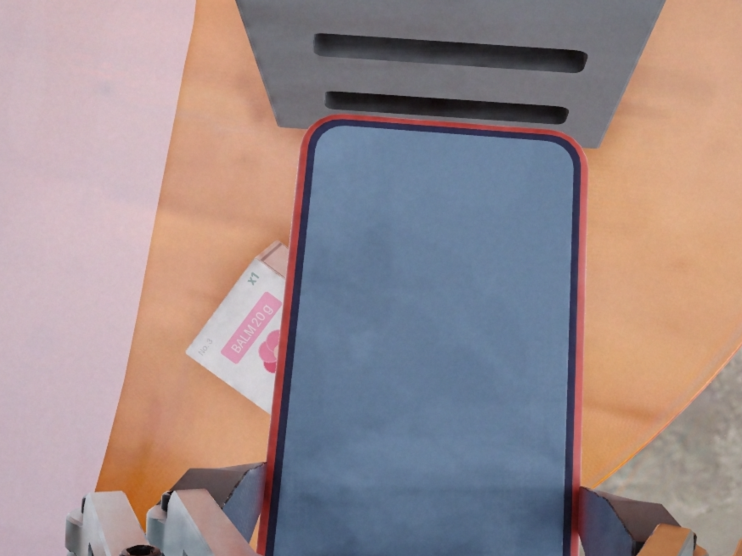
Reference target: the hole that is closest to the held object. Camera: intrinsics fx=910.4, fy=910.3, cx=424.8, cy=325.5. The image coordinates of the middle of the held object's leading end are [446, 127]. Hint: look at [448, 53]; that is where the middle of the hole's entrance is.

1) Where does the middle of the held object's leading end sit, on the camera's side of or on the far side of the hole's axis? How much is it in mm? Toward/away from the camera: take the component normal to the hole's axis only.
Camera's side, 6.3 mm
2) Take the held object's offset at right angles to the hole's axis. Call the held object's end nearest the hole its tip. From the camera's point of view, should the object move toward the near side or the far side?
Toward the far side.
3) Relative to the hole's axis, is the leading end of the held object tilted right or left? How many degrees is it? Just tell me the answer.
0°
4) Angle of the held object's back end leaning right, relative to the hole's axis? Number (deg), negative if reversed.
0
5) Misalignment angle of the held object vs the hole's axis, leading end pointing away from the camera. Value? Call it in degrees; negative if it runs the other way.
1
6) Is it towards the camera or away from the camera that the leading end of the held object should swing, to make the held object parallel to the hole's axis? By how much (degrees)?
Towards, 1°
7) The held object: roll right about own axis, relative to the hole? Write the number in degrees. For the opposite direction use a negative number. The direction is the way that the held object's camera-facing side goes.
1
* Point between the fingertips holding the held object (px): [422, 480]
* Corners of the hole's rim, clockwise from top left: [308, 32], [590, 51], [582, 73], [313, 55]
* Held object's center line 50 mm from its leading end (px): [434, 302]
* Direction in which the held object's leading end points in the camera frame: [0.07, -0.97, 0.24]
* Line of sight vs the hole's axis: 60°
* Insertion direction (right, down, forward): [0.07, -0.97, 0.23]
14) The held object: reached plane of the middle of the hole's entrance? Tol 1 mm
No
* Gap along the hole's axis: 26.1 mm
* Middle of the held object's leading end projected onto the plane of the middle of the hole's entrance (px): [452, 41]
